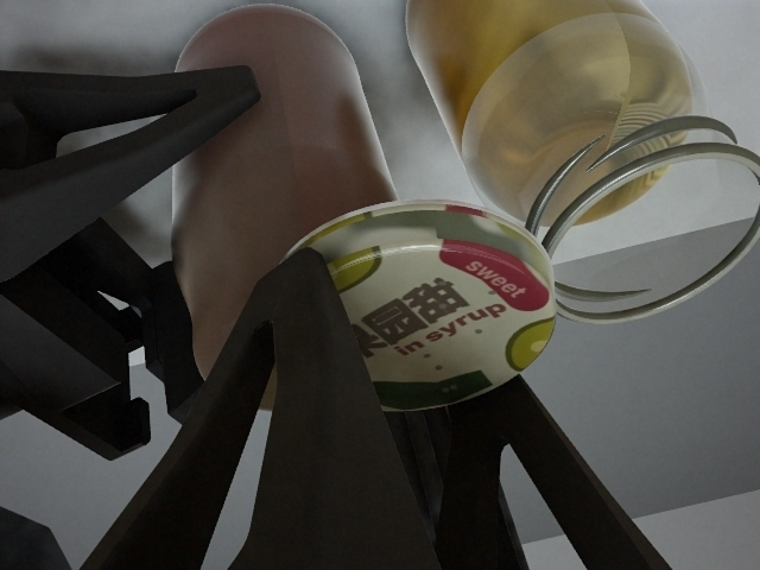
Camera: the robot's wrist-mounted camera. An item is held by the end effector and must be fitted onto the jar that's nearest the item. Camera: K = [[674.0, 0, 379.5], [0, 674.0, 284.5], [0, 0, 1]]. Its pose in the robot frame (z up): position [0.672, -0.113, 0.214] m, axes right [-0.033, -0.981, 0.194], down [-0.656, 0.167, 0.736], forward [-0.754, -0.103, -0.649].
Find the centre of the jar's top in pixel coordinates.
(310, 359)
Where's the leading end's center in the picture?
(409, 302)
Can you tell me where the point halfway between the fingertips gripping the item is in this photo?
(401, 328)
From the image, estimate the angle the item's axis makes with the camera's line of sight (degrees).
52°
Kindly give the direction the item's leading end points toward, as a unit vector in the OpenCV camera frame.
[-0.08, -0.76, 0.64]
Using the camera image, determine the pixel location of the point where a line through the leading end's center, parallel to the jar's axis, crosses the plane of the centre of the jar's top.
(401, 276)
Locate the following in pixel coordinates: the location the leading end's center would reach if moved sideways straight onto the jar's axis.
(314, 386)
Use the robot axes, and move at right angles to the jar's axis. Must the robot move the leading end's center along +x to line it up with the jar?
No
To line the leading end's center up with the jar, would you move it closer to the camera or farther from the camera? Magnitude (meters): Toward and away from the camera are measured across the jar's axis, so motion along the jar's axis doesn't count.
Farther, 0.0224 m
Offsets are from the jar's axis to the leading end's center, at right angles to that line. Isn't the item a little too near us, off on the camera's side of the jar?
Yes
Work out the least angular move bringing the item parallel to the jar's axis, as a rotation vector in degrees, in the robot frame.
[7, 1, 0]
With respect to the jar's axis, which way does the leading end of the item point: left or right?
Right
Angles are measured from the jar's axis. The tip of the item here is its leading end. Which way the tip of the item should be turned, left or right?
It should be turned to the left.
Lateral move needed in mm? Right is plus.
-24.0 mm
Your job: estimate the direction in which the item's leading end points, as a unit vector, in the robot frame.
[0.02, -0.12, -0.99]
